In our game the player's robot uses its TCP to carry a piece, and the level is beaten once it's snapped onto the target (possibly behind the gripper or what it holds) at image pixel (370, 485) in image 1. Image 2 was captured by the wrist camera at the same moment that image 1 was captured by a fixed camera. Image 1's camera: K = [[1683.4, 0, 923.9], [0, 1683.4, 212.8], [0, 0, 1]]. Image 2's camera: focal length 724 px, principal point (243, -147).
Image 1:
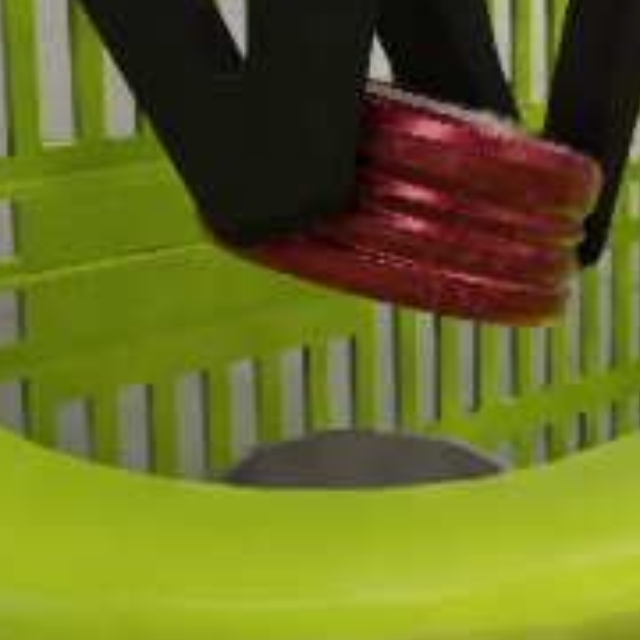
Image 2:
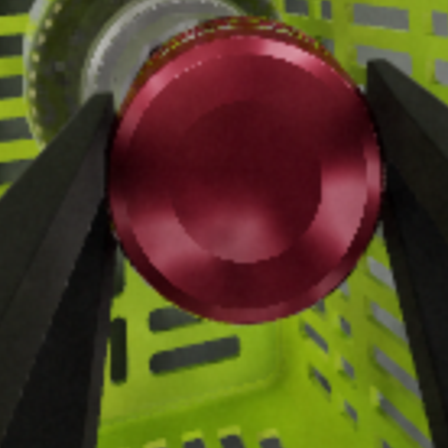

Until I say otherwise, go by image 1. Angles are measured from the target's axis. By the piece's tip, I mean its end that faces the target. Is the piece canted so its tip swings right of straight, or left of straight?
Left

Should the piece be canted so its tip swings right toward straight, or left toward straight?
Right

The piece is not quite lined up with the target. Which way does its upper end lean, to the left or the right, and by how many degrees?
To the right, 11°

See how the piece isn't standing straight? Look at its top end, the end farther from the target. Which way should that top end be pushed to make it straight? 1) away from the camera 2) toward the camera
2

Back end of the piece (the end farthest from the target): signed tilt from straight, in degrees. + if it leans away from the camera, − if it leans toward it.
10°

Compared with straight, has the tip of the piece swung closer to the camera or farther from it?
closer
